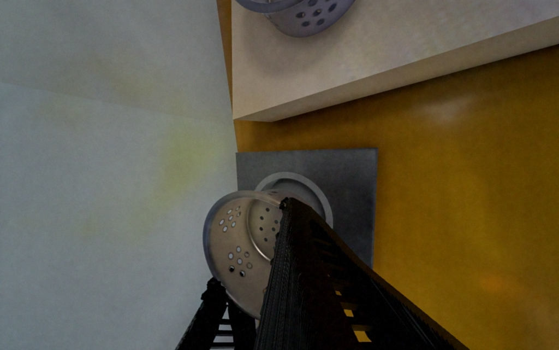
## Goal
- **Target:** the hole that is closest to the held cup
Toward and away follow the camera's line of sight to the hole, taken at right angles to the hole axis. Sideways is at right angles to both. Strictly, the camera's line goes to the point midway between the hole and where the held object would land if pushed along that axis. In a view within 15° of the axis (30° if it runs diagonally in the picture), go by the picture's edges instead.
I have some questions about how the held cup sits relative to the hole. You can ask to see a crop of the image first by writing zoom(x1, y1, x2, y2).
zoom(190, 80, 390, 280)
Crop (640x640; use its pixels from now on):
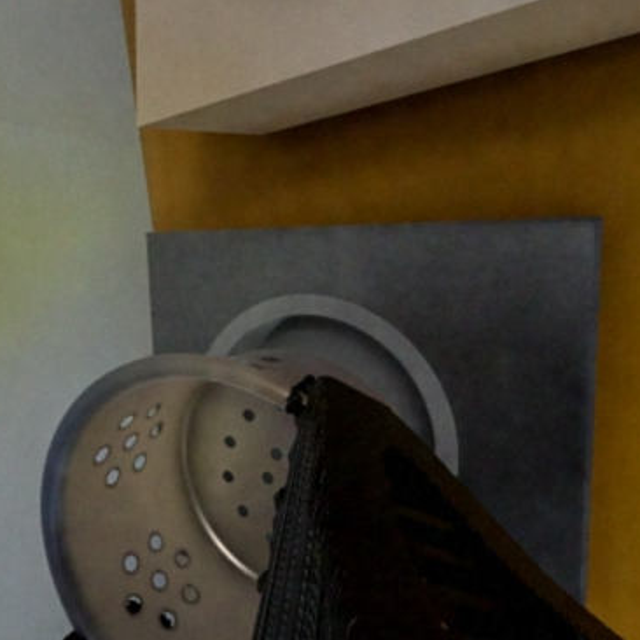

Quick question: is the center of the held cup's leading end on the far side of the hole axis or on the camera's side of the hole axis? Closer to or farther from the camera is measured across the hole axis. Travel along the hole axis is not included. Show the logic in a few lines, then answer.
Leading end at (294, 478), hole at (311, 435)
Gap along the axis ≈ 28.5 mm
Pushed straight in, it lands at (341, 434)
Its miss has a component of 23.9 px towards the camera
Scale that way ≈ 3.2 px/mm
Offset = 23.9 / 3.2 = 7.5 mm
=> camera's side

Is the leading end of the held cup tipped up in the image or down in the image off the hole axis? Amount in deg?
up, 3°

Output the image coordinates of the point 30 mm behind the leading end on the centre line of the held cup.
(225, 556)

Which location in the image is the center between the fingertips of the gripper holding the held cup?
(221, 518)

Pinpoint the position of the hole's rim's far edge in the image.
(238, 499)

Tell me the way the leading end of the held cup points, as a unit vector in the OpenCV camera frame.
[0.41, -0.17, 0.90]

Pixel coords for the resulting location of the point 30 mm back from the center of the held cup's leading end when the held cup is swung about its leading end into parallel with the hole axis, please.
(219, 548)
